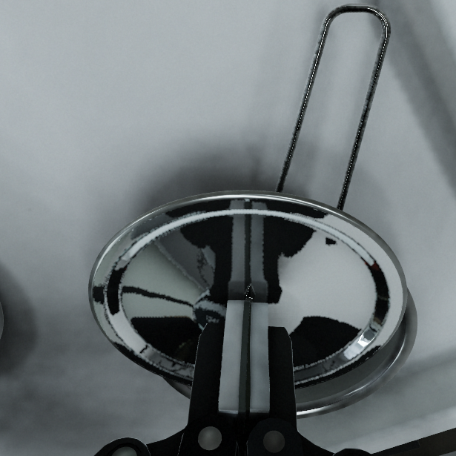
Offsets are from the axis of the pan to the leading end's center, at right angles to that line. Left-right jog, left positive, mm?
-10.6 mm
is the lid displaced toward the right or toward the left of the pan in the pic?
toward the left
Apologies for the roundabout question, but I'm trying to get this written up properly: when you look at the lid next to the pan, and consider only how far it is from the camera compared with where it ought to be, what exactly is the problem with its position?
It's too close to the camera
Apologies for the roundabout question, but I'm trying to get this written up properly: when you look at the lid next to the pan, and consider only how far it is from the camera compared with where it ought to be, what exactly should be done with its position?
Move it farther from the camera
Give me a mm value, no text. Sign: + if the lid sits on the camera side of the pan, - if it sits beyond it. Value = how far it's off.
26.4
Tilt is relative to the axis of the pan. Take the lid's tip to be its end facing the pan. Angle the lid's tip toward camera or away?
away
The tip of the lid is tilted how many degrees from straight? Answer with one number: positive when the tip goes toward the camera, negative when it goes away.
+6°
